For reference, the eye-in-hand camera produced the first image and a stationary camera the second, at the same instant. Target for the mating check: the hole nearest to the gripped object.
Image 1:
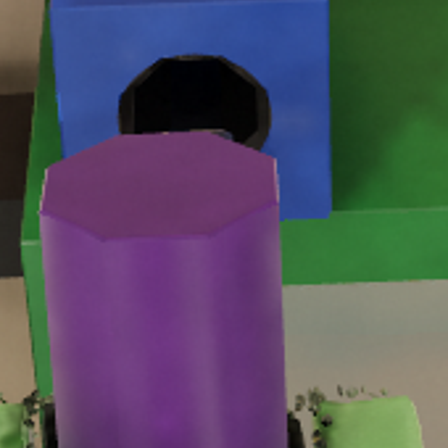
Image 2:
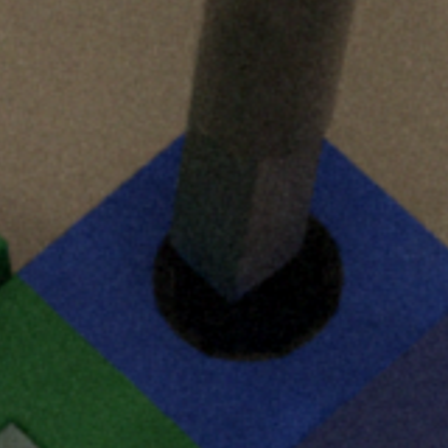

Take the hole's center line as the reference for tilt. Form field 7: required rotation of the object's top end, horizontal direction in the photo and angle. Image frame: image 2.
Left, 8°
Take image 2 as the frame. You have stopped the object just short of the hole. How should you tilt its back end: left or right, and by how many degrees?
Left, 8°
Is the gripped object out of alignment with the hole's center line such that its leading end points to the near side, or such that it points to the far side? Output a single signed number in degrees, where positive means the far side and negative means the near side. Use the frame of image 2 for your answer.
-7
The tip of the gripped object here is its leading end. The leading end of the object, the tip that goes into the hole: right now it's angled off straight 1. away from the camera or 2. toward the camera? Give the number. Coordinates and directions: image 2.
2
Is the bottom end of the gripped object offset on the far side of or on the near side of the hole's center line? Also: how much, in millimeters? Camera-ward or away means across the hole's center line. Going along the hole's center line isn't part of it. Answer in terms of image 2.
1.0 mm to the near side
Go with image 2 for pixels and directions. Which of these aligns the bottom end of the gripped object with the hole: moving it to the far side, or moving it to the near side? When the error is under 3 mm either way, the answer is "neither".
neither
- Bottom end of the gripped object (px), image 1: (194, 156)
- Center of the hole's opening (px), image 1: (194, 118)
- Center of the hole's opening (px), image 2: (247, 276)
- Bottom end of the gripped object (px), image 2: (231, 262)
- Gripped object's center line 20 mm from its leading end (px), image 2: (258, 114)
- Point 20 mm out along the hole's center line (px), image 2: (241, 158)
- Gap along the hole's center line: 4.5 mm
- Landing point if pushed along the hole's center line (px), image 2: (233, 287)
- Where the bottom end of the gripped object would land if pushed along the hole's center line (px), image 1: (194, 130)
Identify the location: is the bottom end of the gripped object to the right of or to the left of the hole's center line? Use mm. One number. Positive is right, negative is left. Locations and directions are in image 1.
-0.1
